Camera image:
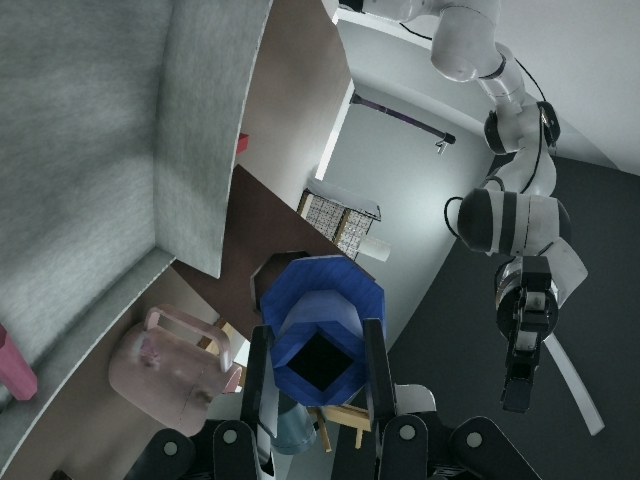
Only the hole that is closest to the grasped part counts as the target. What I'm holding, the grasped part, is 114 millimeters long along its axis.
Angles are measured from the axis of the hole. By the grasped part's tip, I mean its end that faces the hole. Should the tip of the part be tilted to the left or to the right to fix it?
The tip should be tilted to the left.

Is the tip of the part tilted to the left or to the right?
The tip is tilted to the right.

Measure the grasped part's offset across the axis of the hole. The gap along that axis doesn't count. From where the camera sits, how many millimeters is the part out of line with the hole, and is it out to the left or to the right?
26.5 mm, to the right

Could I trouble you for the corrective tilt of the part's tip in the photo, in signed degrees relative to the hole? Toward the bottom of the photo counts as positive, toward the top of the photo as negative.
+6.4°

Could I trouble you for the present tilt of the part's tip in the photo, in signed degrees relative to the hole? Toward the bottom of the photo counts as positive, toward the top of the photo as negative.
-6.4°

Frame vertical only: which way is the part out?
Toward the bottom

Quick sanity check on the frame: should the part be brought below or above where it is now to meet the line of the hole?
Above
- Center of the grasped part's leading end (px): (325, 295)
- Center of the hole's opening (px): (290, 292)
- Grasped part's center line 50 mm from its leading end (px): (323, 315)
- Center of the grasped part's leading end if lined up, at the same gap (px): (289, 293)
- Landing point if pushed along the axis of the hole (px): (325, 294)
